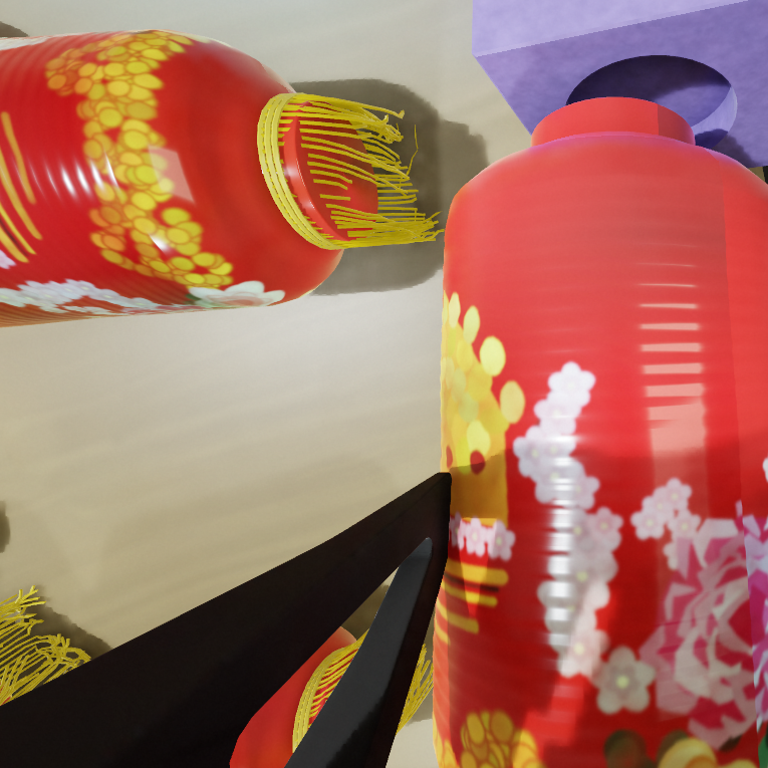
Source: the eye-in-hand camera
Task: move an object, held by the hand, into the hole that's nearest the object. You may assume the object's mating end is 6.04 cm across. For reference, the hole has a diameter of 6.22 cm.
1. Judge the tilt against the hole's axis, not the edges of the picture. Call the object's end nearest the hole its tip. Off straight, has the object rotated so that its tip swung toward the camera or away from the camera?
Toward the camera
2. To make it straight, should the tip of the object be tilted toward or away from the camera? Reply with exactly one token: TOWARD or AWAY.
AWAY
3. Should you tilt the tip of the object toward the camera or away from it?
away
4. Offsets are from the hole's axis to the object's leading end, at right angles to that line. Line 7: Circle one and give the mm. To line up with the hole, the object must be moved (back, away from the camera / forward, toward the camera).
Back, away from the camera, 5.0 mm
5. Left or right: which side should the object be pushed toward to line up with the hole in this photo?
right
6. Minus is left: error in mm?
-13.3 mm
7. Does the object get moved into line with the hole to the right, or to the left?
right
